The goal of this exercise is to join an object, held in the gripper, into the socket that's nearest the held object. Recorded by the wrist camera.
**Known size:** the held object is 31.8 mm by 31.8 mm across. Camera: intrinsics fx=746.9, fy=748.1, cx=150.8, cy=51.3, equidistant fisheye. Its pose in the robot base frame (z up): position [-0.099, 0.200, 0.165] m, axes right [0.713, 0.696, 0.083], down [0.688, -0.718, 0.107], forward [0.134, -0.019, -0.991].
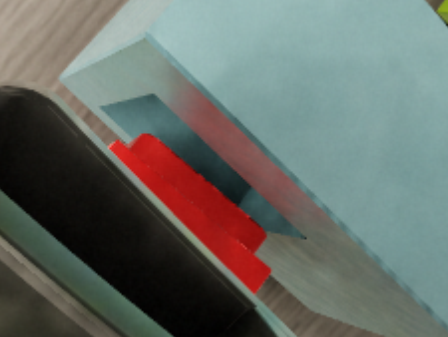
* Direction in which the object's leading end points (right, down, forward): [0.62, -0.71, 0.33]

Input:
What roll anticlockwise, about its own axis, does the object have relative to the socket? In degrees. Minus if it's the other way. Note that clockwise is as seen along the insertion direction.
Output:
8.8
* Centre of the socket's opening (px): (194, 168)

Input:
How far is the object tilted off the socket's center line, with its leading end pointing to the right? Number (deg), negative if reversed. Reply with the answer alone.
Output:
-0.7

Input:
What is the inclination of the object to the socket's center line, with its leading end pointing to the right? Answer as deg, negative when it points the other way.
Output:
-0.7

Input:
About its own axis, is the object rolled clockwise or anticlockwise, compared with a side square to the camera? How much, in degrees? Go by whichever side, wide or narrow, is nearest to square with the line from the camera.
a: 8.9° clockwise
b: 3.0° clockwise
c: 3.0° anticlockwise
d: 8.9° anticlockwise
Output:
a

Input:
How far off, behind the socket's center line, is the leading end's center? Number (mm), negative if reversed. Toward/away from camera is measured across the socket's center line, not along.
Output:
2.1
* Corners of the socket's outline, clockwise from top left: (98, 106), (153, 93), (308, 239), (223, 222)

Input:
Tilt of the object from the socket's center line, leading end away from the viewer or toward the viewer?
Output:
Away

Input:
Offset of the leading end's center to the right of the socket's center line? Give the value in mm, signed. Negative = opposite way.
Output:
1.8

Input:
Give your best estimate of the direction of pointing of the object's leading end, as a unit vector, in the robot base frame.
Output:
[0.00, 0.94, -0.35]

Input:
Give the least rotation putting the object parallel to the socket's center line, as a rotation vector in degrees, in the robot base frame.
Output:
[2, 0, 0]

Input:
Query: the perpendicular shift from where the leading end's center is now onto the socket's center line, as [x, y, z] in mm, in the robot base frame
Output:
[-2.3, 0.5, 1.4]
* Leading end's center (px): (190, 189)

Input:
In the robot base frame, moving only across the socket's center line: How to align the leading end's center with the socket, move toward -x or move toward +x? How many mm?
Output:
-x, 2.3 mm
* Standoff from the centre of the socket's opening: 2.9 mm
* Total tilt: 1.8°
